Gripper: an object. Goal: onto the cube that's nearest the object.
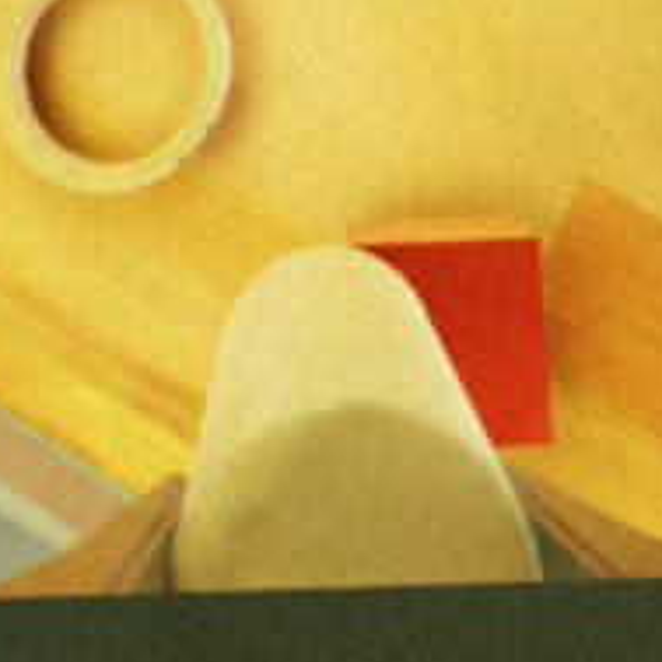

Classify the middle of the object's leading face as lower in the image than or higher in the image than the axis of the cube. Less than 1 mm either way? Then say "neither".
Higher
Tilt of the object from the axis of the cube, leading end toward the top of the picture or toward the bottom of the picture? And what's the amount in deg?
Up, 1°
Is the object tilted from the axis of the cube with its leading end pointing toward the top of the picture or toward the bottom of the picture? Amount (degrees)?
Up, 1°
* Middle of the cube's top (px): (451, 344)
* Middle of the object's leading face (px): (327, 362)
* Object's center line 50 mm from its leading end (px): (339, 469)
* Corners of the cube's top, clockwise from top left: (351, 243), (541, 236), (555, 448), (357, 456)
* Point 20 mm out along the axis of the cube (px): (465, 370)
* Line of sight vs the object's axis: 11°
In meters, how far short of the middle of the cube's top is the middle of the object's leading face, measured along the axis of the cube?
Hard to tell when looking along the axis: probably 0.0140 to 0.0390 m. A look from the side would help.
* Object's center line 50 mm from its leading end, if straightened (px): (334, 459)
